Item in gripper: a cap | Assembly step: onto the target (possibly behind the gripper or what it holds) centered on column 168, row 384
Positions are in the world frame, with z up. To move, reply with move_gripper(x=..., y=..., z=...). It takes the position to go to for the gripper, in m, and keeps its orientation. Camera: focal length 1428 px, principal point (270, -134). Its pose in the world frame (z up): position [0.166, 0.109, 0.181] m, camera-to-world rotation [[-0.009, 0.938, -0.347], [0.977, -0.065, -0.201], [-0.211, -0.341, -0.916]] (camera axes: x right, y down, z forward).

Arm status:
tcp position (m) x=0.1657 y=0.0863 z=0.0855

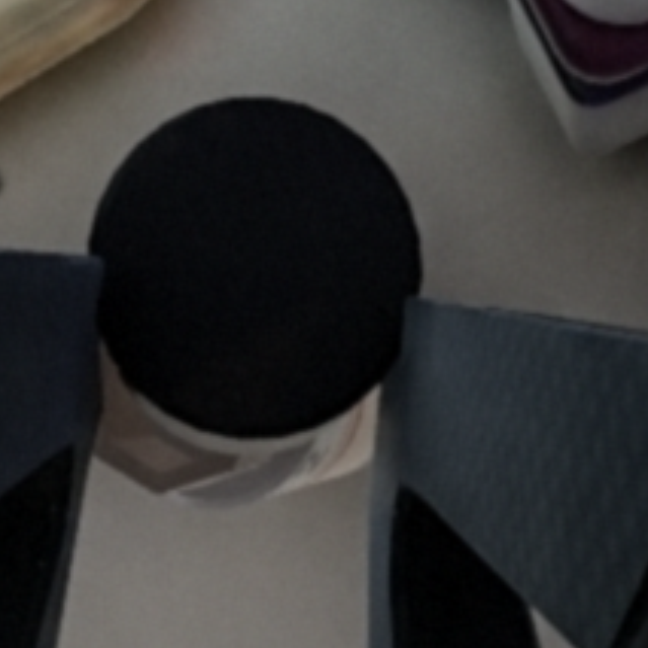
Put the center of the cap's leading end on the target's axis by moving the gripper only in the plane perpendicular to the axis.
move_gripper(x=0.1711, y=0.0781, z=0.0855)

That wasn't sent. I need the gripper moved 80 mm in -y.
move_gripper(x=0.1657, y=0.0063, z=0.0855)
